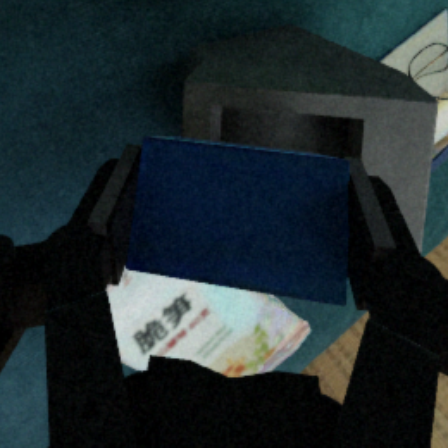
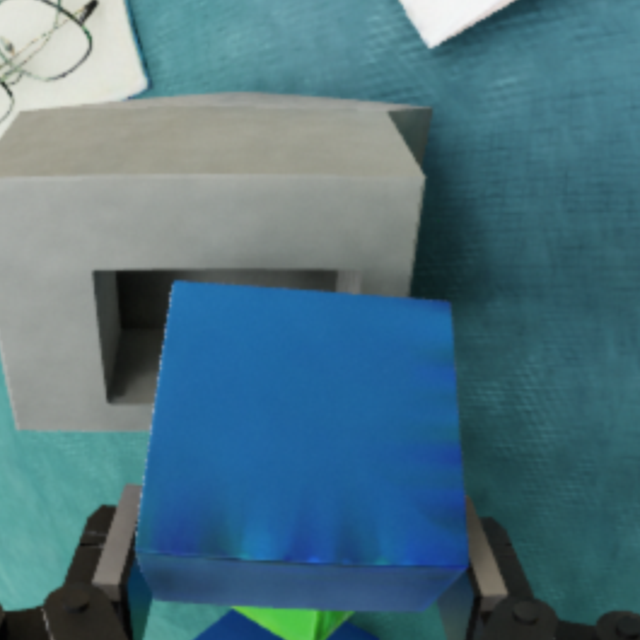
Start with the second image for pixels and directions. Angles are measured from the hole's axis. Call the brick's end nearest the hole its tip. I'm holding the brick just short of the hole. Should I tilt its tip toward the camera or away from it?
Away from the camera.

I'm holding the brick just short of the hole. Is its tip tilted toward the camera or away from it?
Toward the camera.

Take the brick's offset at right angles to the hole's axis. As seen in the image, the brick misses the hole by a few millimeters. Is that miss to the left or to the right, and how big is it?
To the right, 19.9 mm

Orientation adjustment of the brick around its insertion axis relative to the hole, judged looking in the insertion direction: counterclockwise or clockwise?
counterclockwise

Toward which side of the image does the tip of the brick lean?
Right

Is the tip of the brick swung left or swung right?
It's swung right.

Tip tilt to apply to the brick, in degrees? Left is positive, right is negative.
+7°

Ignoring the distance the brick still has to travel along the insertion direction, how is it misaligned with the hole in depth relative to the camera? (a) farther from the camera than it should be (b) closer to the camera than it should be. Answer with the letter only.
b
